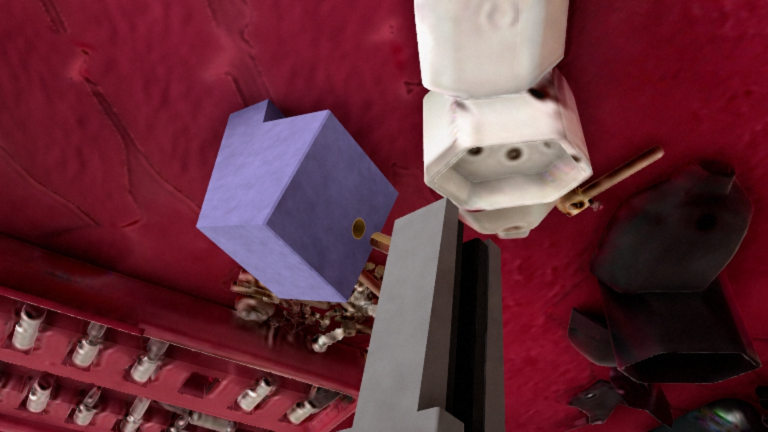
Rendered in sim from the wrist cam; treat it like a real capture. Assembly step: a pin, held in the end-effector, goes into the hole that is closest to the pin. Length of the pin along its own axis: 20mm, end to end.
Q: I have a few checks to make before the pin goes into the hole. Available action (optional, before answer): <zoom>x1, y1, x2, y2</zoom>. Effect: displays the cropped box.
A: <zoom>320, 210, 420, 310</zoom>
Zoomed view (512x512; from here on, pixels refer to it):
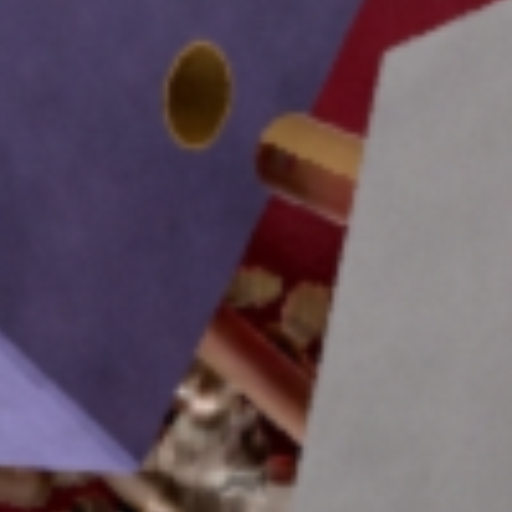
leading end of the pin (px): [276, 147]
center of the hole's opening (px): [198, 95]
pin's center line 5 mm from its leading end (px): [339, 177]
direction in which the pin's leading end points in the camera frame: [-0.57, -0.24, 0.79]

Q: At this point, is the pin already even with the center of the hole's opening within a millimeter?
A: no
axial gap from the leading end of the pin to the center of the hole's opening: 6.9 mm
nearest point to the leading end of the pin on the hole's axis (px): [308, 91]
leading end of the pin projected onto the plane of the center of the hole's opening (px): [165, 149]

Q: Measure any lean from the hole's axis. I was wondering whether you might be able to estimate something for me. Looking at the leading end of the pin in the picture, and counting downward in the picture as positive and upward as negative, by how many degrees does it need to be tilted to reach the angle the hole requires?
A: +16°

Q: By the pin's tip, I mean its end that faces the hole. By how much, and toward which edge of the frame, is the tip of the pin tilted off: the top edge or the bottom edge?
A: 16° toward the top edge

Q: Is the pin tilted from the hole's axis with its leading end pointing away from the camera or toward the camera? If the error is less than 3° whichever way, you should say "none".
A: away

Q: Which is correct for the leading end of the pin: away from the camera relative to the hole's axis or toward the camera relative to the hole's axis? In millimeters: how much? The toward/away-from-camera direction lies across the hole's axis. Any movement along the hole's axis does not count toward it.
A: toward, 2.3 mm

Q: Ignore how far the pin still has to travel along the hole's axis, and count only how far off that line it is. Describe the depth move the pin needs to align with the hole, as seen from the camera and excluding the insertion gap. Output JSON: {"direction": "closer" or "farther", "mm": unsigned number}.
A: {"direction": "farther", "mm": 2.3}

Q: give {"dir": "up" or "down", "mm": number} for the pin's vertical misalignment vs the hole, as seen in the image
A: {"dir": "down", "mm": 2.5}

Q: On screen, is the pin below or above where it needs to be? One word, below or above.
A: below
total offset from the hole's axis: 3.4 mm
